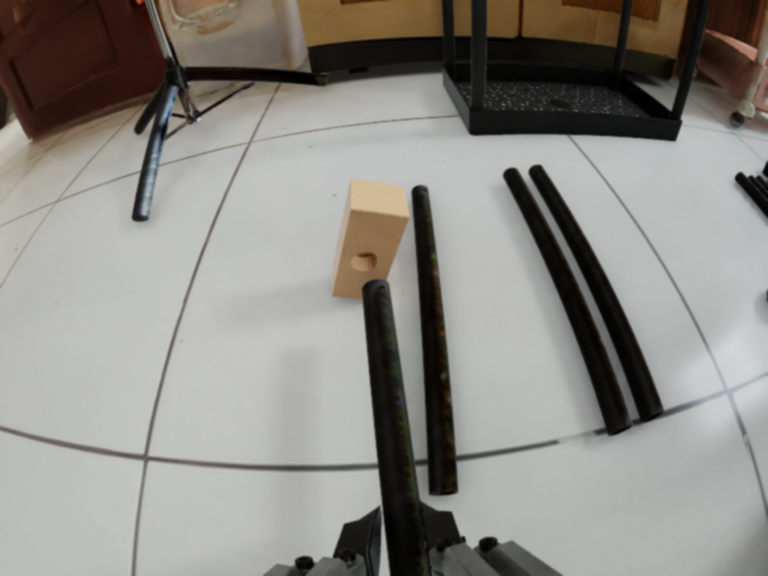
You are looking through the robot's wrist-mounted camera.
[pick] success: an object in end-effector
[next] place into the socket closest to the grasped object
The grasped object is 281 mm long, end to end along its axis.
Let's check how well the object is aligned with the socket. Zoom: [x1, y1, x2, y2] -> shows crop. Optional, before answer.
[300, 210, 500, 410]
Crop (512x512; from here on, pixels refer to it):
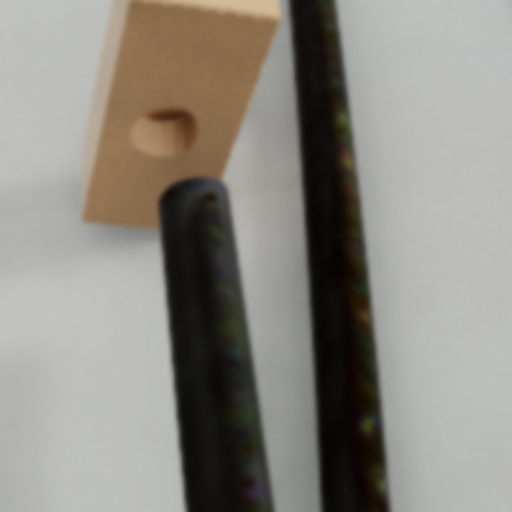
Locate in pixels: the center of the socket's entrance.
(165,132)
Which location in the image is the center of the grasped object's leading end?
(194,199)
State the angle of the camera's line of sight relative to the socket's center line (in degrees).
46°
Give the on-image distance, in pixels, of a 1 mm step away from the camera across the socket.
2.5
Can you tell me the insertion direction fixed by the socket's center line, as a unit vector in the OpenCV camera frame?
[-0.07, -0.76, 0.64]
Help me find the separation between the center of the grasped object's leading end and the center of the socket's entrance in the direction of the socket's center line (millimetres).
28 mm
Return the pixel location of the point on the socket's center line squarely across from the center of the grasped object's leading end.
(169,210)
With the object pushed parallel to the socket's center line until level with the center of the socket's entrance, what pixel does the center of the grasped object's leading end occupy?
(188,121)
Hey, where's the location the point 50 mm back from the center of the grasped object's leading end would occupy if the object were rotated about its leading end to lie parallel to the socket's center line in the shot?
(208,373)
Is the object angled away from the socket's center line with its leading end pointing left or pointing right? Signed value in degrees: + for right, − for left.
-1
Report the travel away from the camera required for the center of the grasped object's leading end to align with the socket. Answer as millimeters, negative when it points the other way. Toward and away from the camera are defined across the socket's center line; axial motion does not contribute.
4
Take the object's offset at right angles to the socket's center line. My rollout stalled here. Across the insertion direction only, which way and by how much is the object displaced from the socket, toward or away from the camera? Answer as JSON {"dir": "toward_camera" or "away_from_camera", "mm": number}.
{"dir": "toward_camera", "mm": 4}
